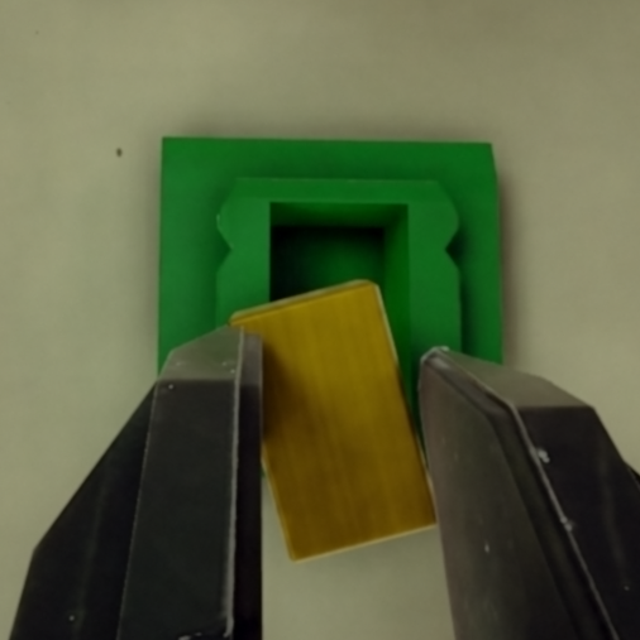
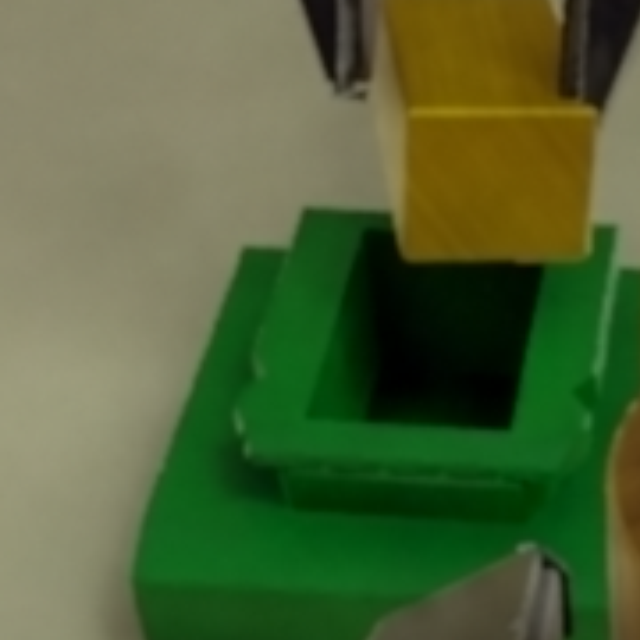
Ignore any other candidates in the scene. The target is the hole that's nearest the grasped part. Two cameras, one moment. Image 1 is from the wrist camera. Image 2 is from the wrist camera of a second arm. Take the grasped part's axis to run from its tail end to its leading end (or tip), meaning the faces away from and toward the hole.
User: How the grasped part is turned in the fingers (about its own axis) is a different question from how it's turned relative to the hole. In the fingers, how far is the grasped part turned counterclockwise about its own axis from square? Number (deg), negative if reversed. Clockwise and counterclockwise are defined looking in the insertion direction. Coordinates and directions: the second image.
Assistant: 16
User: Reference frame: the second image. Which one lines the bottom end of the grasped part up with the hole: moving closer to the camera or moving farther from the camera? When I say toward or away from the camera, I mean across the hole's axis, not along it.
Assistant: closer
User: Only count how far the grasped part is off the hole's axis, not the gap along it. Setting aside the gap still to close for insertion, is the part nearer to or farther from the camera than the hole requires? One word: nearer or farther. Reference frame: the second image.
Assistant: farther
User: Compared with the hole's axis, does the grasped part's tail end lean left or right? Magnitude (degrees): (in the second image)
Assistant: 5° right
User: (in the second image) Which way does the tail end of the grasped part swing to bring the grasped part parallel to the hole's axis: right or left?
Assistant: left
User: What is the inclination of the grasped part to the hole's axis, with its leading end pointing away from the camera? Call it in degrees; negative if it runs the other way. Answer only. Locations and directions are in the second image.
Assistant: -7
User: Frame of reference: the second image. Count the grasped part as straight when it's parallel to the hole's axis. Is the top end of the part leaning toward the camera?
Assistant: No
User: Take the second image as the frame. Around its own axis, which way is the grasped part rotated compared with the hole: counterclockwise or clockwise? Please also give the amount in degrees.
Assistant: 15° counterclockwise
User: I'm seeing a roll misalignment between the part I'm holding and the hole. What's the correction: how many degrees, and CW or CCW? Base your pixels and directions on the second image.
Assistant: 15° CW
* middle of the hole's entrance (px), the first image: [339, 312]
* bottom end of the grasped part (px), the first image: [325, 405]
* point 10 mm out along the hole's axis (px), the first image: [352, 303]
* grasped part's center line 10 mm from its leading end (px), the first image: [330, 417]
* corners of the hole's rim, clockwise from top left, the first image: [268, 200], [409, 202], [413, 426], [267, 425]
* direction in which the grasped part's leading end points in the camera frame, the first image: [0.02, 0.01, 1.00]
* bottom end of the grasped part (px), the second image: [477, 194]
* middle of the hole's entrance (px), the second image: [433, 324]
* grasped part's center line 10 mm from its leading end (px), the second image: [481, 89]
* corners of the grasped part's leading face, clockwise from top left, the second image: [374, 129], [544, 129], [589, 264], [402, 267]
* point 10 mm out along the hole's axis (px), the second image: [424, 230]
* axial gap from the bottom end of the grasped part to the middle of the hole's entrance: 6.1 mm
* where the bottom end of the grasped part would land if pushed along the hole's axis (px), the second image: [481, 250]
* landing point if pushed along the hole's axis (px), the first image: [318, 405]
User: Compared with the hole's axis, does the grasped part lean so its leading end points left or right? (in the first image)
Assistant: right
